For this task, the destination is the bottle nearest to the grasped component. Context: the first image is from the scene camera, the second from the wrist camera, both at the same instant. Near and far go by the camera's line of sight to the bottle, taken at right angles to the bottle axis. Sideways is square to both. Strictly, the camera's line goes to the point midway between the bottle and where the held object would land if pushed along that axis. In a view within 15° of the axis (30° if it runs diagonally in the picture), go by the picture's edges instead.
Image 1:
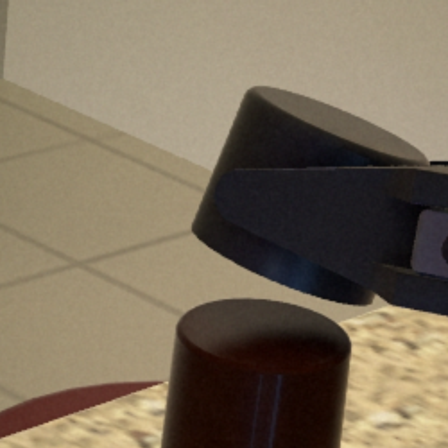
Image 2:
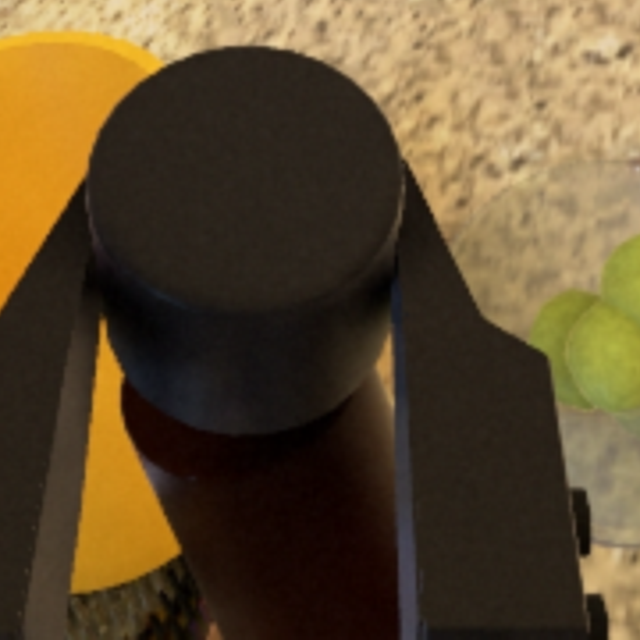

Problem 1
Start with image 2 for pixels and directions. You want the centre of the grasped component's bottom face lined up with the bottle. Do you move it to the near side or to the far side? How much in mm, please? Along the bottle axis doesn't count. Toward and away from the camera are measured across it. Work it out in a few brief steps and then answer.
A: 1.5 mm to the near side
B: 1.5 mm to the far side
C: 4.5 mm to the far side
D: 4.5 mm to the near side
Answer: Image 2: lower end at (248, 295), bottle at (239, 362)
Image 1: lower end at (282, 263), bottle at (264, 332)
Let g be the gap along the axis, d the offset away from image 2's camera, and s the offset to the right in image 2
s ≈ 3.8 mm
In image 2 it looks 5.8 mm out along the axis: 0.67 g + 0.75 d - 0.01 s = 5.8
In image 1 it looks 11.0 mm out along the axis: 0.91 g + 0.4 s = 11.0
Solving: g = 10.4 mm, d = -1.5 mm
Answer: B
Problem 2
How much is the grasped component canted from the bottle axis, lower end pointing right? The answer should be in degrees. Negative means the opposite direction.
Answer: -10
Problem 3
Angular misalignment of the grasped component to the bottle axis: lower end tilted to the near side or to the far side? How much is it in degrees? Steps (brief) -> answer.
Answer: Lower end at (248, 295)
20 mm back along its center line: (245, 188)
If it were straight, that would be at (195, 163)
The difference has a component of 36.1 px to the near side
At about 6.9 px/mm, that's 36.1 / 6.9 = 5.2 mm
Its rear end leans asin(5.2 / 20) = 15° that way, so its lower end points to the far side
Answer: 15° to the far side
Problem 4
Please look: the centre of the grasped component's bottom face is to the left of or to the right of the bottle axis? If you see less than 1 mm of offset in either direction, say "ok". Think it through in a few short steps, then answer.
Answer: Lower end at (248, 295), bottle at (239, 362)
Gap along the axis ≈ 10.4 mm
Pushed straight on, it lands at (274, 357)
Its miss has a component of 34.8 px right
Scale that way ≈ 9.23 px/mm
Offset = 34.8 / 9.23 = 3.8 mm
Answer: right
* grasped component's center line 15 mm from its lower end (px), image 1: (318, 176)
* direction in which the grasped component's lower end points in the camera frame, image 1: [-0.38, 0.89, 0.25]
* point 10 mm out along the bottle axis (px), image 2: (213, 303)
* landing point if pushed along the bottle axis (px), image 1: (275, 323)
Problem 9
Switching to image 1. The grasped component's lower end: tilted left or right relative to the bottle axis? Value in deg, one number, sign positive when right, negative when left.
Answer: -15
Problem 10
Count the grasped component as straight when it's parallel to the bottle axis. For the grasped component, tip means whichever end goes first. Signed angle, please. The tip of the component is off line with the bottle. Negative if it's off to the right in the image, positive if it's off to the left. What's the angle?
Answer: 15°
